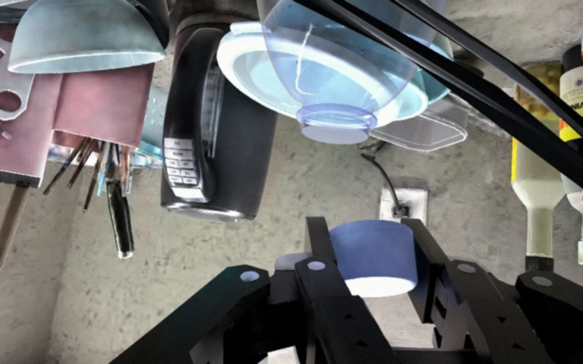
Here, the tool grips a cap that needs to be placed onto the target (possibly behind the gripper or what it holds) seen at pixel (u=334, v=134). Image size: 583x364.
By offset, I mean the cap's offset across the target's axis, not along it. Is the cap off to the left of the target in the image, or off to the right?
It's off to the right.

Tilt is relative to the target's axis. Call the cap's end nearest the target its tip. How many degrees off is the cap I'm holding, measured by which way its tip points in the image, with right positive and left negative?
-8°

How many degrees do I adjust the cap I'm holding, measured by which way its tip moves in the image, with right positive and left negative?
8°

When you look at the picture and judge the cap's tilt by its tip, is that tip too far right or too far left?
The tip is too far left.

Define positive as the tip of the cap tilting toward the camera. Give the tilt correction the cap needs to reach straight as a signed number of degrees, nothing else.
16
